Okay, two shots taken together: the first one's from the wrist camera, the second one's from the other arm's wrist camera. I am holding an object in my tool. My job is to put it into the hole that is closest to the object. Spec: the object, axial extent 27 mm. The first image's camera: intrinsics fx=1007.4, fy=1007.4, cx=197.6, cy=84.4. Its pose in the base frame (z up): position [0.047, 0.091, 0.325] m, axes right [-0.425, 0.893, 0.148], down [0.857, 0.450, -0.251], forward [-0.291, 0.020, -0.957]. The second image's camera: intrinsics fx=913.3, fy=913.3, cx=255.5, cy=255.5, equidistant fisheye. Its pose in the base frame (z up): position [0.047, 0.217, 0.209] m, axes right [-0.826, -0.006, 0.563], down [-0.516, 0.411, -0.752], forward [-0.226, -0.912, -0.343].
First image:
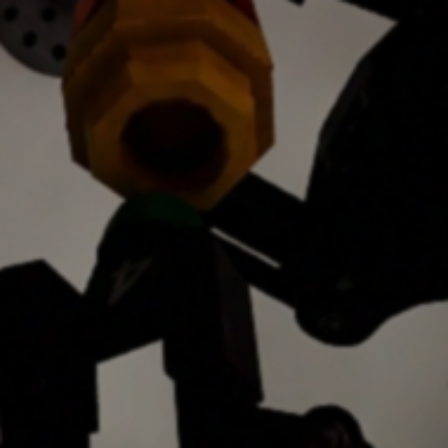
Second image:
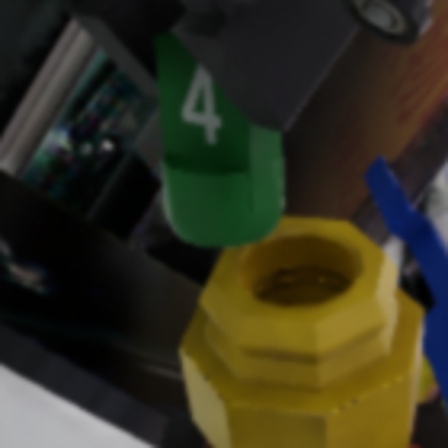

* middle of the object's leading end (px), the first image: [160, 232]
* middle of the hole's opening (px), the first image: [171, 149]
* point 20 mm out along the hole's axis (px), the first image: [174, 217]
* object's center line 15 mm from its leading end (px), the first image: [145, 281]
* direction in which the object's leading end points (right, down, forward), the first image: [0.11, -0.33, 0.94]
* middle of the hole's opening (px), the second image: [298, 265]
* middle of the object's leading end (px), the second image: [226, 226]
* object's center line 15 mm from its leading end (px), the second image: [219, 124]
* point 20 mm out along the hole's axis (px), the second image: [290, 147]
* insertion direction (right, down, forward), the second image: [0.08, 0.80, 0.60]
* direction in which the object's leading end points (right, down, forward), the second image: [0.04, 0.90, 0.44]
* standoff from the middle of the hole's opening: 9 mm
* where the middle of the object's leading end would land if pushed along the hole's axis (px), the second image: [233, 279]
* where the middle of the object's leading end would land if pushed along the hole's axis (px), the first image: [159, 200]

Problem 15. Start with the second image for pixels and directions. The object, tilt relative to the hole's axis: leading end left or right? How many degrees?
3° left

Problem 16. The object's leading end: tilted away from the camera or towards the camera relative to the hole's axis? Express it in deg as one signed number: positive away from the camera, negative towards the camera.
-11

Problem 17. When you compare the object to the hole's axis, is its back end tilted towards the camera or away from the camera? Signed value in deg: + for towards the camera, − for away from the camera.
-11

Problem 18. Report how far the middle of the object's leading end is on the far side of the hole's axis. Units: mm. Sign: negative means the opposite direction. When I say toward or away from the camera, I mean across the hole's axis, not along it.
-2

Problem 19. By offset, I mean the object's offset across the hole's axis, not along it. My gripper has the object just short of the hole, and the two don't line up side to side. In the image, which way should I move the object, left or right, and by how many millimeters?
Right, 10 mm

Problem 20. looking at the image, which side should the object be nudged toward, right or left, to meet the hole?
right
